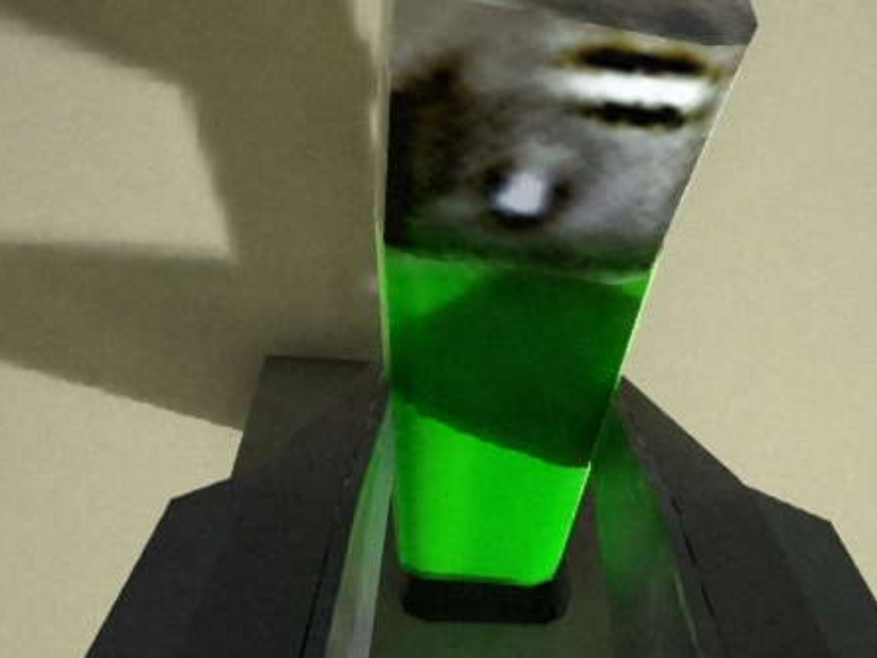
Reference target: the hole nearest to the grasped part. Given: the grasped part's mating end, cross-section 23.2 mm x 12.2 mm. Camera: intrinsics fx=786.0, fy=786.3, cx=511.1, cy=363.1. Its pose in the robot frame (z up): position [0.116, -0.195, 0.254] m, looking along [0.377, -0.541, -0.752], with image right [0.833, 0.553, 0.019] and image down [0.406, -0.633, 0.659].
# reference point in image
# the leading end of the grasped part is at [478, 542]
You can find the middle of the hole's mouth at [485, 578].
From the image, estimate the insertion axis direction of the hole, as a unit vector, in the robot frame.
[0.46, -0.89, 0.00]
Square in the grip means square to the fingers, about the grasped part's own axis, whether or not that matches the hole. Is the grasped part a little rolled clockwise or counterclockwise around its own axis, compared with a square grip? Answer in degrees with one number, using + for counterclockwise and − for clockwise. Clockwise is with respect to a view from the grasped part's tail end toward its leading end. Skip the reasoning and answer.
-2
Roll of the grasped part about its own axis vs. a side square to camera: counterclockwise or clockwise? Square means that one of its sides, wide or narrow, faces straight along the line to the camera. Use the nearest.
counterclockwise
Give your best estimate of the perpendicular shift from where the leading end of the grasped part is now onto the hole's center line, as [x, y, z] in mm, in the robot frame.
[1.4, 0.7, 0.9]
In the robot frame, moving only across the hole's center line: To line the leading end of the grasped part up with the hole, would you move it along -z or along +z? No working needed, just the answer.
+z
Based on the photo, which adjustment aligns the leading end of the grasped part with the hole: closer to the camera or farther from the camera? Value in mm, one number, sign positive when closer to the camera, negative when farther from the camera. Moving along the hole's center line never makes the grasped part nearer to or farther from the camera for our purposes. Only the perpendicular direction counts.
0.7
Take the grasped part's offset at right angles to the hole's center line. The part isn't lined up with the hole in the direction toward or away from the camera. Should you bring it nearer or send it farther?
Nearer
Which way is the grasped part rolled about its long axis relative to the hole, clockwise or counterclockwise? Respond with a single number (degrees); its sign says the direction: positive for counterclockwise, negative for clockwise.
-3
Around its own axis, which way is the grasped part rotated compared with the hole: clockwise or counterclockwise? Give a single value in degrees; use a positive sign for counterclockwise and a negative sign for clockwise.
-3
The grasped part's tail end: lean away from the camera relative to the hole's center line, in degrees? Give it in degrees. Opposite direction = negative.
-10
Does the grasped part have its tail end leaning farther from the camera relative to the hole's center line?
no
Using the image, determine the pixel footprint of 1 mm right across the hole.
6.8
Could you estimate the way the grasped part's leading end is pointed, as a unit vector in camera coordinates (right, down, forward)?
[-0.10, 0.63, 0.77]
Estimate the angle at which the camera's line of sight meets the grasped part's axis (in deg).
26
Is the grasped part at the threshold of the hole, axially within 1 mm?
no
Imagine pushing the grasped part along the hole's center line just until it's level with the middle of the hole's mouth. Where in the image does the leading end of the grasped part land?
[474, 572]
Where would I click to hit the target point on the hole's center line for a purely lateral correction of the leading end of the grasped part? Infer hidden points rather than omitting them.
[490, 547]
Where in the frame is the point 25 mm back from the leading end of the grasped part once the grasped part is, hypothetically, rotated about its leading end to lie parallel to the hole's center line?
[496, 418]
